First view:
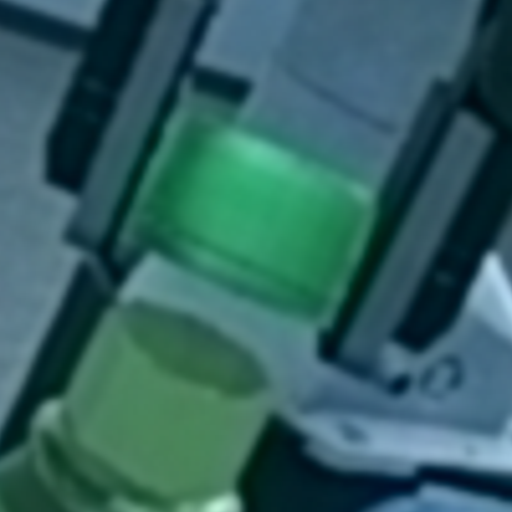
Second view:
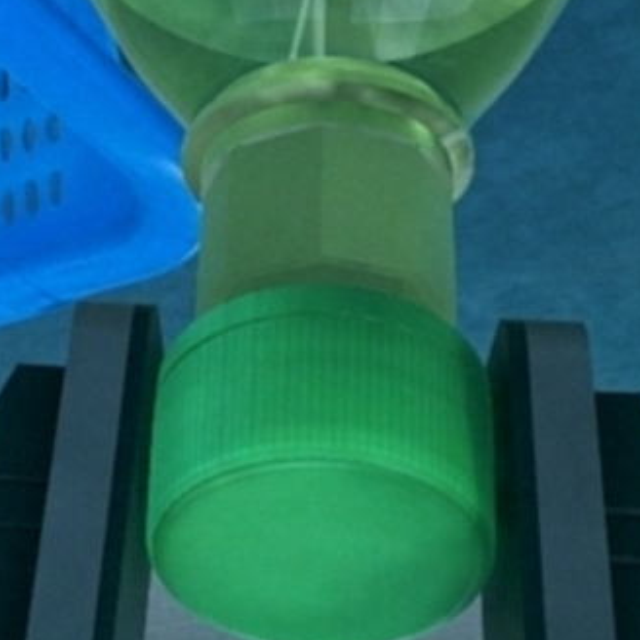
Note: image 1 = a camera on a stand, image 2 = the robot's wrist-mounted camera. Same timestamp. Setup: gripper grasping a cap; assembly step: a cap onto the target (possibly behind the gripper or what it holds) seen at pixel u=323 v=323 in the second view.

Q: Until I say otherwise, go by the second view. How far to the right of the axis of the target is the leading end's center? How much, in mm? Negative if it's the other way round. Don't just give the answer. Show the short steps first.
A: Leading end at (321, 399), target at (323, 323)
Gap along the axis ≈ 9.5 mm
Pushed straight on, it lands at (322, 309)
Its miss has a component of 1.1 px to the left
Scale that way ≈ 10.4 px/mm
Offset = 1.1 / 10.4 = 0.1 mm
Answer: -0.1
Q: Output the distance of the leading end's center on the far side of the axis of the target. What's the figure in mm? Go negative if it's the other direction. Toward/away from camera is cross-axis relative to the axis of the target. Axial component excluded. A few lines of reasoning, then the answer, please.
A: The second view: leading end at (321, 399), target at (323, 323)
The first view: leading end at (223, 280), target at (192, 350)
Let g be the gap along the axis, d the offset away from the second view's camera, and s the offset to the right in the second view
s ≈ -0.1 mm
In the second view it looks 7.0 mm out along the axis: 0.88 g + 0.48 d = 7.0
In the first view it looks 9.9 mm out along the axis: 0.93 g - 0.36 d + 0.03 s = 9.9
Solving: g = 9.5 mm, d = -2.9 mm
Answer: -2.9
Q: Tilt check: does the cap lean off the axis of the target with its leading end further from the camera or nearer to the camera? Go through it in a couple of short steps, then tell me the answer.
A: If it were straight, the cap would be seen about 65° from end-on
It's seen about 49° from end-on
Its rear end leans 65 - 49 = 16° nearer to the camera, so its leading end points further from the camera
Answer: further
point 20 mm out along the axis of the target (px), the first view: (256, 218)
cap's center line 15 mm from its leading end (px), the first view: (270, 176)
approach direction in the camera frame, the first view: [-0.41, 0.89, 0.20]
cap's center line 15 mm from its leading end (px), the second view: (318, 533)
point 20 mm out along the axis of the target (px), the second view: (321, 517)
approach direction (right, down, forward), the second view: [0.06, -0.86, 0.50]
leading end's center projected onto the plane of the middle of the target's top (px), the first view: (193, 341)
